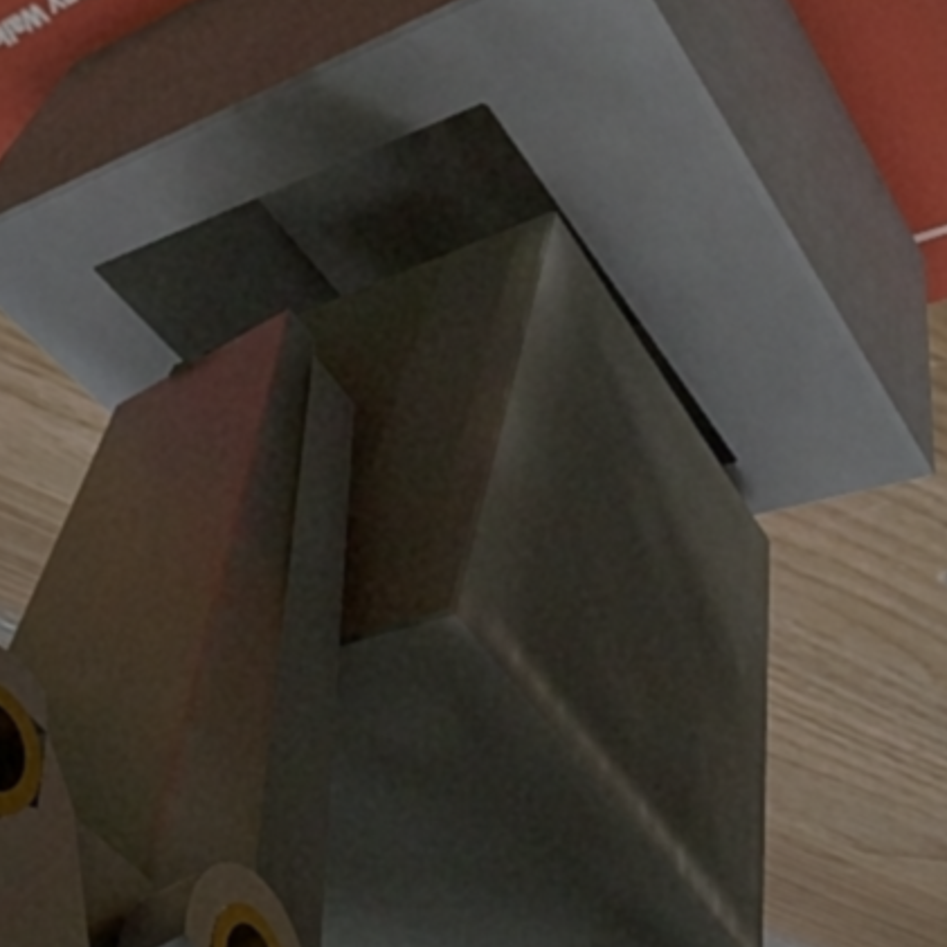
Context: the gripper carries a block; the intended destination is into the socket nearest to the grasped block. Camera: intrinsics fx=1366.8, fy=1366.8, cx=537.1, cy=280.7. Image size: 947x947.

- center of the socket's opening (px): (417, 365)
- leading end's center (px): (474, 454)
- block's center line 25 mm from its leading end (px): (431, 614)
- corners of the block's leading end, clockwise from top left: (172, 363), (554, 208), (771, 543), (414, 639)
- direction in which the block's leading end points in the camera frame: [0.15, -0.59, 0.79]
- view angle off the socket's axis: 48°
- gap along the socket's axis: 7.5 mm
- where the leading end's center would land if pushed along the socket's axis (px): (487, 409)
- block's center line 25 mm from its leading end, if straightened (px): (427, 627)
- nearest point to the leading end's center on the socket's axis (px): (402, 409)

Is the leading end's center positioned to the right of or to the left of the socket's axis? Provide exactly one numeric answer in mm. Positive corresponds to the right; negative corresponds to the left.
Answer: 9.9

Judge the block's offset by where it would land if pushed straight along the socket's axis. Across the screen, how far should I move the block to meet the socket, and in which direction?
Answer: 9.9 mm to the left

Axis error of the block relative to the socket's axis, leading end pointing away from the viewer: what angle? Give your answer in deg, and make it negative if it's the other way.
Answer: 6

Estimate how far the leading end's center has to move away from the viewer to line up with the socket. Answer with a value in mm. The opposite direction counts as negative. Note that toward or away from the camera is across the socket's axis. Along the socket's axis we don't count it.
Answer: -4.1

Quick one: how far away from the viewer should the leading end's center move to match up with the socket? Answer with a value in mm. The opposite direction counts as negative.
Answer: -4.1

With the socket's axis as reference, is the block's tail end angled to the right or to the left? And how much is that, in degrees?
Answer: 0°
